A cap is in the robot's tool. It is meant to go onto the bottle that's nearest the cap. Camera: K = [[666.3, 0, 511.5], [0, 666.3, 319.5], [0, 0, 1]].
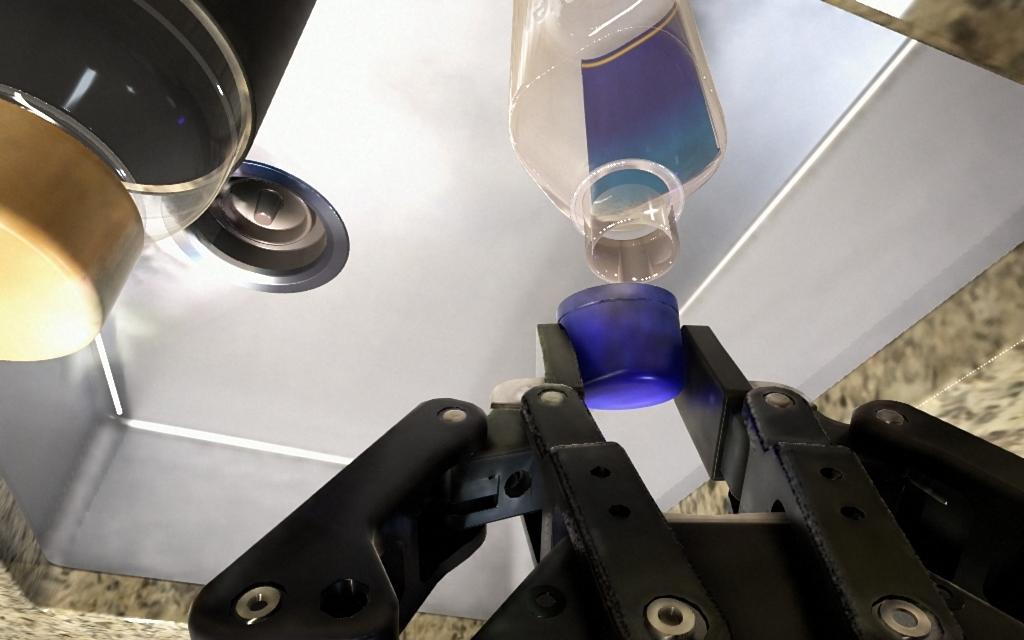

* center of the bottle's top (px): [632, 253]
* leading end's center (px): [616, 308]
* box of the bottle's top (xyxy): [586, 218, 679, 284]
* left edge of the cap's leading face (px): [556, 314]
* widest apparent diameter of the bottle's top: 94 px
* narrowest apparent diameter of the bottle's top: 66 px
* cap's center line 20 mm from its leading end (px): [622, 383]
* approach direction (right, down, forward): [0.02, -0.77, 0.63]
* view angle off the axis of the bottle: 45°
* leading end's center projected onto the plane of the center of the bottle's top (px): [611, 257]
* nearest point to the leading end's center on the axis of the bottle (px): [639, 304]

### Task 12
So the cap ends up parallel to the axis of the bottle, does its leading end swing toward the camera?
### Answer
no

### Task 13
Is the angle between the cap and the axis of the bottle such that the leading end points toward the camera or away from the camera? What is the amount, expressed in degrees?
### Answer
toward, 17°

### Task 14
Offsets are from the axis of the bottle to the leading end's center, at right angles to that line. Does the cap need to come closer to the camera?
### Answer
Yes.
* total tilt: 17°
